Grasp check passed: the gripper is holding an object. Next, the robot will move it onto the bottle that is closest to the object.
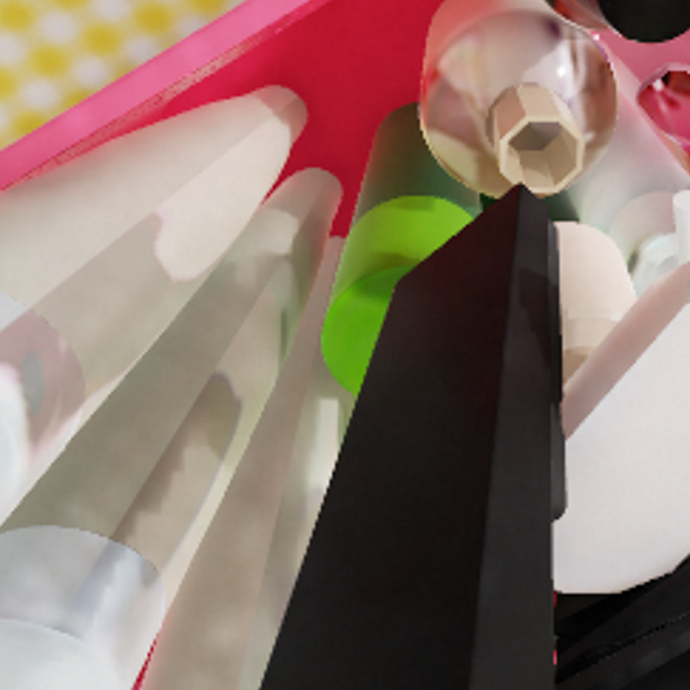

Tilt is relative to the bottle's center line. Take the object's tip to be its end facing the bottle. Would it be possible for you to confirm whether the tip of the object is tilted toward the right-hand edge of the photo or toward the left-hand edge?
It is tilted toward the right-hand edge.
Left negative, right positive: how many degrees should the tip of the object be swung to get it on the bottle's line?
-4°
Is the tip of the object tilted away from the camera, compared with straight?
No
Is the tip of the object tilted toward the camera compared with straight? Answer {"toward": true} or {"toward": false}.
{"toward": true}
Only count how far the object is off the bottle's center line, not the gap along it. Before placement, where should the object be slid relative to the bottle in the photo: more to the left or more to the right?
It should be slid more to the right.
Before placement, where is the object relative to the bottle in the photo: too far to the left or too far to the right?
It's too far to the left.
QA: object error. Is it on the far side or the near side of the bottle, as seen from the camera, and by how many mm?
Far side, 9.2 mm
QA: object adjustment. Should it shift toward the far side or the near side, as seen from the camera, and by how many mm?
Near side, 9.2 mm
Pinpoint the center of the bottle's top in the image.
[542, 154]
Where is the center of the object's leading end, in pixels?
[560, 277]
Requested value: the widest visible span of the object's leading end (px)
131 px
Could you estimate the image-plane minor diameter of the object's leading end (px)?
106 px
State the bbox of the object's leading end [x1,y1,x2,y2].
[494, 222, 624, 329]
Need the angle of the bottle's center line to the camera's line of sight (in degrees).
25°
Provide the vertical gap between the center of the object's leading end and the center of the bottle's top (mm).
33.1 mm
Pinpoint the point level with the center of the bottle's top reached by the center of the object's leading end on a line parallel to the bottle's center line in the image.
[536, 195]
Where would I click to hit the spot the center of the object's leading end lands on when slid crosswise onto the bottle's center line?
[569, 228]
